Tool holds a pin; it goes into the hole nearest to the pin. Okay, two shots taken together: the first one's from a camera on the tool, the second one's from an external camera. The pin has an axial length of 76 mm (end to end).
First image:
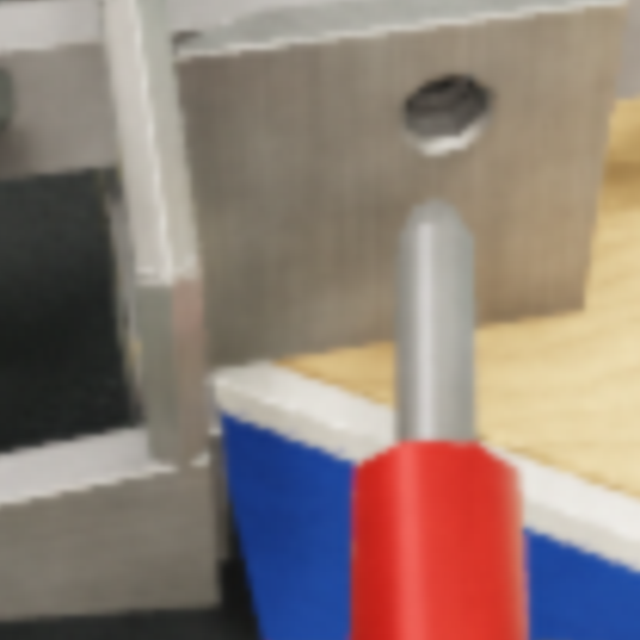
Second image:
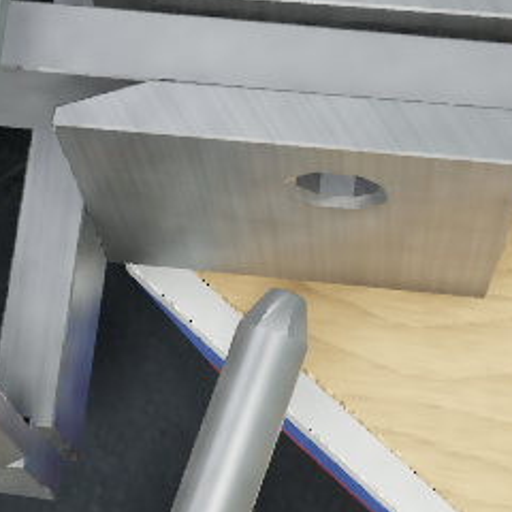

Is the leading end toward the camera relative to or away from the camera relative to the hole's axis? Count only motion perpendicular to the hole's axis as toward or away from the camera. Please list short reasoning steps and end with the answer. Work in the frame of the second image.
The second image: leading end at (288, 293), hole at (336, 190)
The first image: leading end at (434, 211), hole at (447, 113)
Let g be the gap along the axis, d the offset away from the second image's camera, and s the offset to the right in the second image
s ≈ -4.0 mm
In the second image it looks 11.8 mm out along the axis: 0.95 g + 0.32 d = 11.8
In the first image it looks 9.4 mm out along the axis: 0.71 g + 0.67 d + 0.23 s = 9.4
Solving: g = 11.2 mm, d = 3.5 mm
Answer: away
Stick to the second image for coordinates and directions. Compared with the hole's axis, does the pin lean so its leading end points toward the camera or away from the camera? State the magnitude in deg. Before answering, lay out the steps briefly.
If it were straight, the pin would be seen about 75° from end-on
It's seen about 82° from end-on
Its tail end leans 82 - 75 = 7° away from the camera, so its leading end points toward the camera
Answer: toward, 7°
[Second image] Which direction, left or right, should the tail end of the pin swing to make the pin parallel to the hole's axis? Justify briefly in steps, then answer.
Leading end at (288, 293)
20 mm back along its center line: (227, 465)
If it were straight, that would be at (268, 472)
The difference has a component of 41.4 px left
At about 9.3 px/mm, that's 41.4 / 9.3 = 4.5 mm
Its tail end leans asin(4.5 / 20) = 13° that way, so its leading end points right
Answer: right
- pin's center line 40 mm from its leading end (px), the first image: (436, 546)
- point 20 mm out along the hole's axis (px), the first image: (493, 242)
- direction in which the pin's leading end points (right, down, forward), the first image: [0.00, -0.75, 0.66]
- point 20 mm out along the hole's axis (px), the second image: (317, 367)
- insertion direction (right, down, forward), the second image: [0.14, -0.96, 0.26]
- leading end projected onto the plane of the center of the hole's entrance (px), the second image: (300, 196)
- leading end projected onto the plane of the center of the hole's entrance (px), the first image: (410, 139)
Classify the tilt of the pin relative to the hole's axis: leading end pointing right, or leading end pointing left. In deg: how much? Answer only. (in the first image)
right, 14°
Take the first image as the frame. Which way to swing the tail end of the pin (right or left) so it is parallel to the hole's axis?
right
